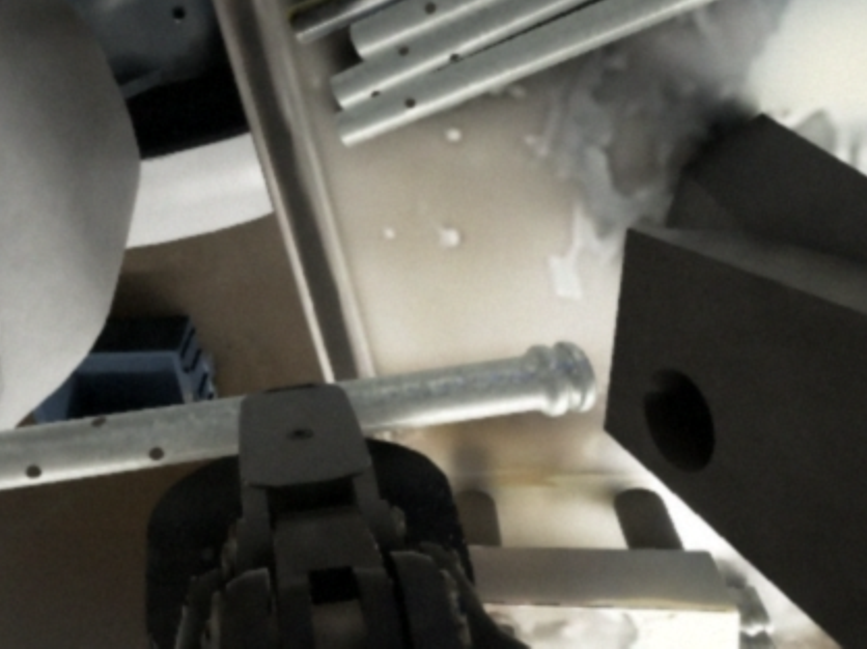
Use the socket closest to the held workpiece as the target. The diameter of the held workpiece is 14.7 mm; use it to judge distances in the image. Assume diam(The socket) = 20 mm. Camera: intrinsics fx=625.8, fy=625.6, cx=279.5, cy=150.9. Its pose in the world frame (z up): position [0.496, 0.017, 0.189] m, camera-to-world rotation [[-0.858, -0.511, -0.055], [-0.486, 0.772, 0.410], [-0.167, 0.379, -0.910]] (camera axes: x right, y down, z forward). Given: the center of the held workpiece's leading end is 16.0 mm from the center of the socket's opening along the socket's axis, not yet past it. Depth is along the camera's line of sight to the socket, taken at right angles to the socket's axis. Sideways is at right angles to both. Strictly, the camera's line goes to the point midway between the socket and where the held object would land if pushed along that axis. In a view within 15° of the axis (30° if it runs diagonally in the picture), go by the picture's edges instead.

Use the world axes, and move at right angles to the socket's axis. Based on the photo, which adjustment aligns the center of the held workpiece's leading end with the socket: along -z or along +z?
+z

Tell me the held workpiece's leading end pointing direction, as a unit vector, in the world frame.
[-0.79, -0.54, -0.27]

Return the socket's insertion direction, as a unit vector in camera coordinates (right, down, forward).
[0.99, 0.04, 0.10]

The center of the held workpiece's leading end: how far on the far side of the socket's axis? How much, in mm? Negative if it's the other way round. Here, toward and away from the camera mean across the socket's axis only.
6.6

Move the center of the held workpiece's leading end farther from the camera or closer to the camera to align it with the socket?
Closer

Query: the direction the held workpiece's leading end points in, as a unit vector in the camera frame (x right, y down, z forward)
[0.99, -0.12, 0.07]

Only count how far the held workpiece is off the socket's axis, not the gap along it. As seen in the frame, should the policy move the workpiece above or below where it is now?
Below

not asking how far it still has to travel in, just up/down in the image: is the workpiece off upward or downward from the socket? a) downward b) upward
b

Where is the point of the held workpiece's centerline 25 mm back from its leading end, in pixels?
[469, 390]

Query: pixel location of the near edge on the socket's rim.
[712, 420]

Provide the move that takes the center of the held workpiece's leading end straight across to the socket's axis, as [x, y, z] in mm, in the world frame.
[-3.0, 0.3, 10.5]

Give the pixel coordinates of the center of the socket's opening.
[676, 418]

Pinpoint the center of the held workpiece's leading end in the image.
[579, 374]

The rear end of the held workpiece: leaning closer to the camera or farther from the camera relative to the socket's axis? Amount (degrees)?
5 deg farther

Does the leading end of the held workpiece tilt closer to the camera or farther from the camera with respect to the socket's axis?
Closer

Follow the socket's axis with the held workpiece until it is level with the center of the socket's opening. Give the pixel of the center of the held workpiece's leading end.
[647, 375]

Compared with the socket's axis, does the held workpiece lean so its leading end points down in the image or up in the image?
Up

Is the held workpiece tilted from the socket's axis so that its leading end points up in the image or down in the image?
Up

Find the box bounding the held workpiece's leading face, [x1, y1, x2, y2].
[561, 340, 599, 410]

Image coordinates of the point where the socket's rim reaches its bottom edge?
[688, 472]
